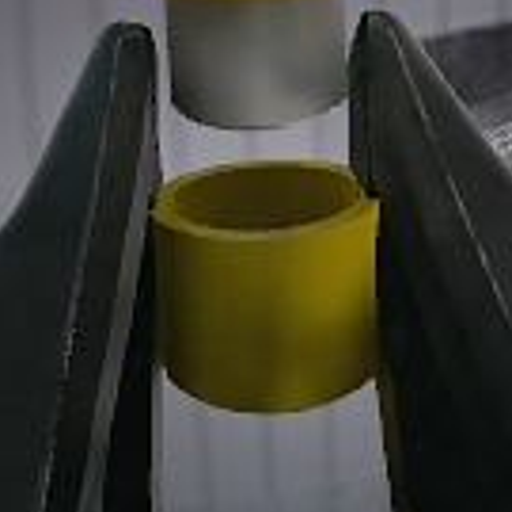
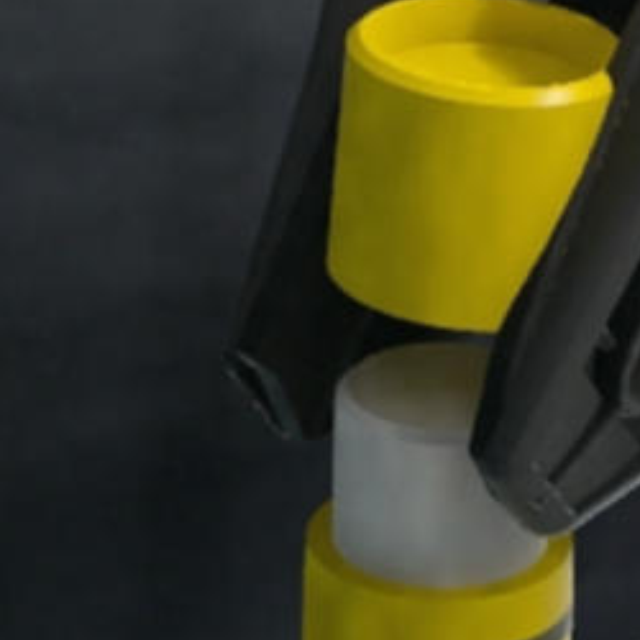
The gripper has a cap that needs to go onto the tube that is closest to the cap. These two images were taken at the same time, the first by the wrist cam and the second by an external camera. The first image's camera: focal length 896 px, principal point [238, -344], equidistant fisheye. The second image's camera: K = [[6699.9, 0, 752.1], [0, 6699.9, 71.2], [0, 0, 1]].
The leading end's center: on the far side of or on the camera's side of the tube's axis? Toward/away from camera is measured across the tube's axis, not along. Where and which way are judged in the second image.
Far side
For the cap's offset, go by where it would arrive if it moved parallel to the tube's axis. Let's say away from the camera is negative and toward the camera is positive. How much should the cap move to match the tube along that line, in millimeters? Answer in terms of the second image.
+2.3 mm
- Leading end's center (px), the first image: [264, 195]
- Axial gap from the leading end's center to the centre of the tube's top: 10.2 mm
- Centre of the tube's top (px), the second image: [444, 385]
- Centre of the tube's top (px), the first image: [259, 103]
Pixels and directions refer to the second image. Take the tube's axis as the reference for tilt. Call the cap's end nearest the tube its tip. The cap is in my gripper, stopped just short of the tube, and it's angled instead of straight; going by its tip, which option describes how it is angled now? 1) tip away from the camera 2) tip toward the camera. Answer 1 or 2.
2
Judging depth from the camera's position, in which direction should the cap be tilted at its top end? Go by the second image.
Toward the camera's position
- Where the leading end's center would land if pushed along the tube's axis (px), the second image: [466, 375]
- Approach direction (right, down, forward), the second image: [-0.05, 0.91, 0.41]
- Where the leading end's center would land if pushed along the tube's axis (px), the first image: [260, 112]
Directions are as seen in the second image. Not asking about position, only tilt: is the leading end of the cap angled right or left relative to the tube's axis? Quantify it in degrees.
3° left
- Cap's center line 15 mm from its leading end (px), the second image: [484, 119]
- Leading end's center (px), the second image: [469, 273]
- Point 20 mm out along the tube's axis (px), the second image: [450, 185]
